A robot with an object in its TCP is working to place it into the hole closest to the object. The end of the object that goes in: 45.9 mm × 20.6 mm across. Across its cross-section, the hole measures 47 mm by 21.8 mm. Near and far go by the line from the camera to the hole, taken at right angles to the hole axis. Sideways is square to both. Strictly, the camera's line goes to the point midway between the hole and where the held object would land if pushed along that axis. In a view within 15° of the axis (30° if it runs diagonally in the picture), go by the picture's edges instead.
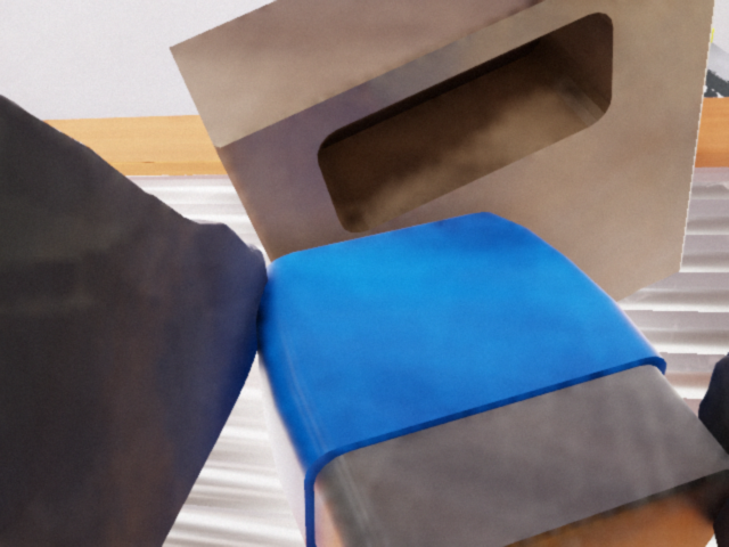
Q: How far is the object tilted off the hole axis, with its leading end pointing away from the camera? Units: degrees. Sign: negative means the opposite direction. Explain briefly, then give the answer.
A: If it were straight, the object would be seen about 52° from end-on
It's seen about 46° from end-on
Its tail end leans 52 - 46 = 6° nearer to the camera, so its leading end points further from the camera
=> 6
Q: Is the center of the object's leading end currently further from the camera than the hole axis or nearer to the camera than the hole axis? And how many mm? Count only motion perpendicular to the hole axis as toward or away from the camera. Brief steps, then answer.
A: Leading end at [379, 273], hole at [473, 128]
Gap along the axis ≈ 10.0 mm
Pushed straight in, it lands at [354, 229]
Its miss has a component of 16.9 px further from the camera
Scale that way ≈ 4.43 px/mm
Offset = 16.9 / 4.43 = 3.8 mm
=> further, 3.8 mm
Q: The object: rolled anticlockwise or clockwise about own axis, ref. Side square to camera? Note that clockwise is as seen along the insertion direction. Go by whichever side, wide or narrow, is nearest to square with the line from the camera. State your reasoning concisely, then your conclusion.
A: Across its leading end, its midline runs from [259, 301] to [490, 247]
Square to the camera, that would run from [273, 337] to [486, 209]
So it's rolled about 25° clockwise
=> clockwise
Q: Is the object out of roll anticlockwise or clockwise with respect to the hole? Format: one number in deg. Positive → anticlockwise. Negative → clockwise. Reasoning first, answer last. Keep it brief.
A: Across its leading end, its midline runs from [259, 301] to [490, 247]
Matched to the hole, that would run from [266, 327] to [490, 220]
So it's rolled about 17° clockwise
=> -17
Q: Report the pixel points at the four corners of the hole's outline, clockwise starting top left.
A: [310, 141], [613, 3], [611, 116], [346, 240]
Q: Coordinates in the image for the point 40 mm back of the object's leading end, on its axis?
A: [509, 489]
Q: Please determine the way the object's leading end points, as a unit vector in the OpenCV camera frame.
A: [-0.36, -0.62, 0.70]
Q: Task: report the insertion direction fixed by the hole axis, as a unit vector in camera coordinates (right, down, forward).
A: [-0.38, -0.69, 0.62]
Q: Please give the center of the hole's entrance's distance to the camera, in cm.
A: 13.0 cm
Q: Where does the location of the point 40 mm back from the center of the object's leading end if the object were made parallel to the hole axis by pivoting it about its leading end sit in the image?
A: [511, 505]
